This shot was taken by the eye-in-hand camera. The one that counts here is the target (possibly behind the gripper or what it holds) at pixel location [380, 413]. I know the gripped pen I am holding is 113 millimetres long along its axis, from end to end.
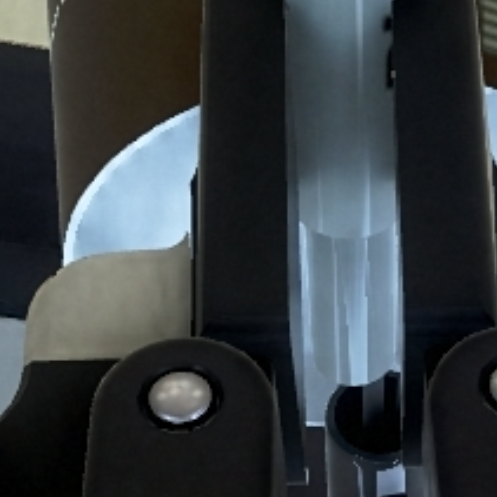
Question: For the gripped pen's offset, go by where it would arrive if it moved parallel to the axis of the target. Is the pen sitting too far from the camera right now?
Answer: Yes
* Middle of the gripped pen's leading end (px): (353, 350)
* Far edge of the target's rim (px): (380, 375)
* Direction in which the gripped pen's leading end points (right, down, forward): [0.00, 0.60, 0.80]
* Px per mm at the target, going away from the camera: 7.6
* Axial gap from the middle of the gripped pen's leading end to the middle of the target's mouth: 10.1 mm
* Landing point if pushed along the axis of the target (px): (354, 403)
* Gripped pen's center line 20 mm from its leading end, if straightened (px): (351, 233)
